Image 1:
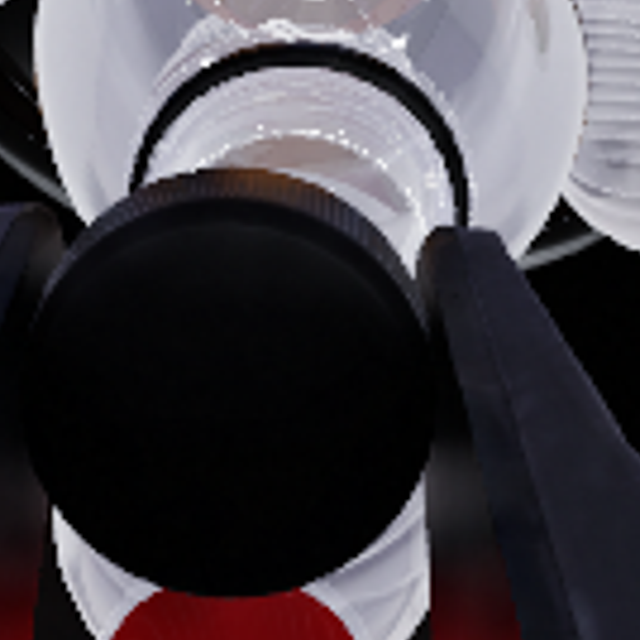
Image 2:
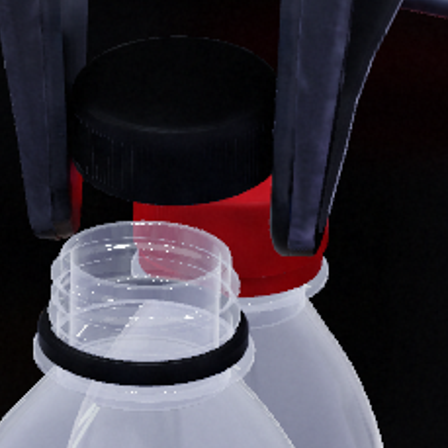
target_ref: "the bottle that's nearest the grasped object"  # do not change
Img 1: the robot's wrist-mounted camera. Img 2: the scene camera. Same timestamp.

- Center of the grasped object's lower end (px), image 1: (232, 361)
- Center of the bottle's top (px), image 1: (293, 261)
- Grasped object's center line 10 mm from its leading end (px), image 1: (227, 404)
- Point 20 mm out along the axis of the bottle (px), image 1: (284, 366)
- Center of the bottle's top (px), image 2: (145, 253)
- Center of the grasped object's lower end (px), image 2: (177, 152)
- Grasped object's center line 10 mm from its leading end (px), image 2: (176, 91)
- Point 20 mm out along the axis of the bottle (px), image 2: (148, 124)
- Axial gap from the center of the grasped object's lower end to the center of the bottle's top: 15 mm
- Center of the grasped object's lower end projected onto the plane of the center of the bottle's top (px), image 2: (175, 249)
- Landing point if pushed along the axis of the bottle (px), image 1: (244, 283)
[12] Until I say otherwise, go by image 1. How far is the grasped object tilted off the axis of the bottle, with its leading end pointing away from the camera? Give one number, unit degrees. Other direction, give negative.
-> 8
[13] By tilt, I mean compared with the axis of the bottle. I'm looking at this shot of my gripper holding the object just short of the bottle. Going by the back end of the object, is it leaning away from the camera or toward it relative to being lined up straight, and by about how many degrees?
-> Toward the camera, 8°
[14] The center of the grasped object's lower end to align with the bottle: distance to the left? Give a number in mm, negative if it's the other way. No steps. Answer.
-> -4
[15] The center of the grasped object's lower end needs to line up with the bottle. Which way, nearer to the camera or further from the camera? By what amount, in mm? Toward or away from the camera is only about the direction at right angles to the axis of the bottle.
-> Nearer, 2 mm
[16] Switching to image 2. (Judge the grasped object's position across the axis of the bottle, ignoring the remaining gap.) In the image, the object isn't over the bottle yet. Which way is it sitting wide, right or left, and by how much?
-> Right, 4 mm
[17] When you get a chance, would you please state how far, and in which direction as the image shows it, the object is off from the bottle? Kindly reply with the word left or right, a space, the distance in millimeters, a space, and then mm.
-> right 4 mm
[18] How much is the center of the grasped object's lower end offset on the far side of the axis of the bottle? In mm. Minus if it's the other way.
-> 2
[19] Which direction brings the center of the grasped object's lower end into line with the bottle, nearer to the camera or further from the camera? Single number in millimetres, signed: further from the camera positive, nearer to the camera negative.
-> -2
